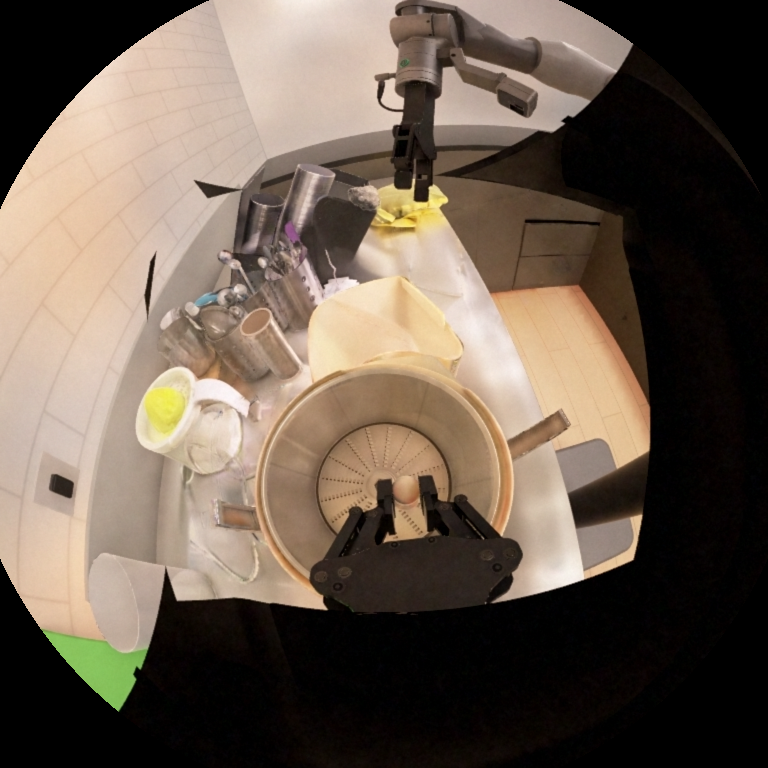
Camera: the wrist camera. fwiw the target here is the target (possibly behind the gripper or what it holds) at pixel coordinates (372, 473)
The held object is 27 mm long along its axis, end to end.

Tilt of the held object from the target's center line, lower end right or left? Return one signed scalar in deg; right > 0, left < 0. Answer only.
-6
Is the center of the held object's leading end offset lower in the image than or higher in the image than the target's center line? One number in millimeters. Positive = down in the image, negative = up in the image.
16
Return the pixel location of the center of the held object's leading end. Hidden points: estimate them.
(404, 494)
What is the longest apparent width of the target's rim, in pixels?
236
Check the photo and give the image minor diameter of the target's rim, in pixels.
224
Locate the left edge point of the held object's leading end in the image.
(388, 495)
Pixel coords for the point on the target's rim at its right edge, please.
(496, 465)
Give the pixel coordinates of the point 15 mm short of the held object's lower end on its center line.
(405, 492)
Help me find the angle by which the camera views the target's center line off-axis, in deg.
17
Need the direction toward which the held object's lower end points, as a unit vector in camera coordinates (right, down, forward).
[0.03, 0.48, 0.88]
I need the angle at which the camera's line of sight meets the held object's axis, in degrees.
7
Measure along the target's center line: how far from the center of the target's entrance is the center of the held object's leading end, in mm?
2 mm
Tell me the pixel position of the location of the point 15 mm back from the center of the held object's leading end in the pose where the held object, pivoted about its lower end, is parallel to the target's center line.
(402, 491)
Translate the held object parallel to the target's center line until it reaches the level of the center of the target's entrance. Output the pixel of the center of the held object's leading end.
(404, 495)
